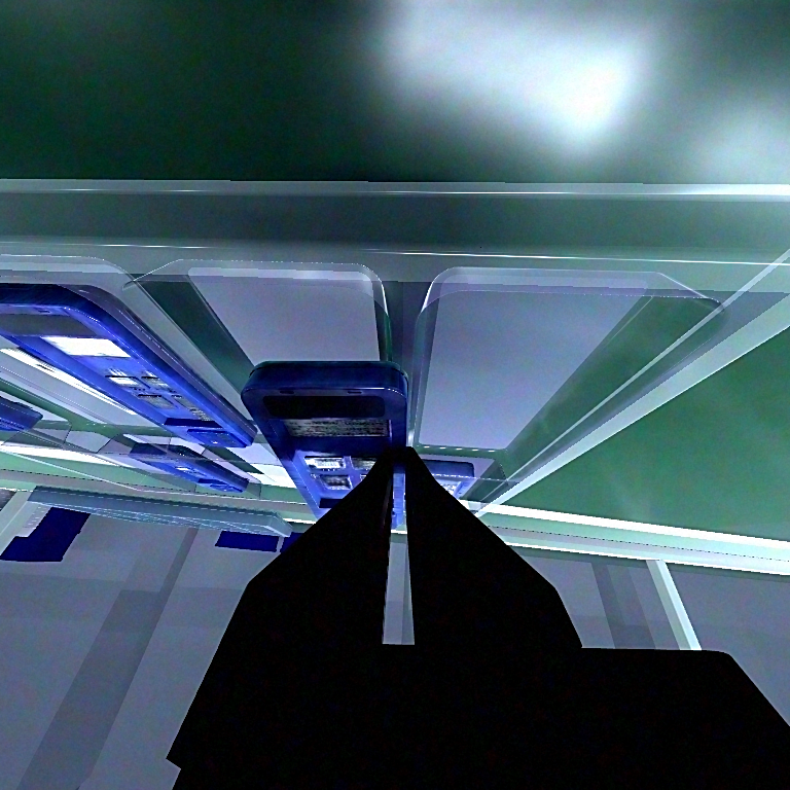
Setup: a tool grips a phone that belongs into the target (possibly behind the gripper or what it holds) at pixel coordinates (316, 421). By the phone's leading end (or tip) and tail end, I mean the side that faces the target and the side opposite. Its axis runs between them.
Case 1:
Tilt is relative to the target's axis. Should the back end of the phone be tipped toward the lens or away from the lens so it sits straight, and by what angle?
Away from the lens, 11°

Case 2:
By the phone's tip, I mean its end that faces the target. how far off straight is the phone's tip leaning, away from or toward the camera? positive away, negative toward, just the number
+11°

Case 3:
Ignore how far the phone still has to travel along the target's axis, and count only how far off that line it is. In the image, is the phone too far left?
No

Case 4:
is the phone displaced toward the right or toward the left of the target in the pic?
toward the right

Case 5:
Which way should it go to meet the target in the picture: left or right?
Left

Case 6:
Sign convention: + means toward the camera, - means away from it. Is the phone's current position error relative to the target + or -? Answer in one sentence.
The error is -.
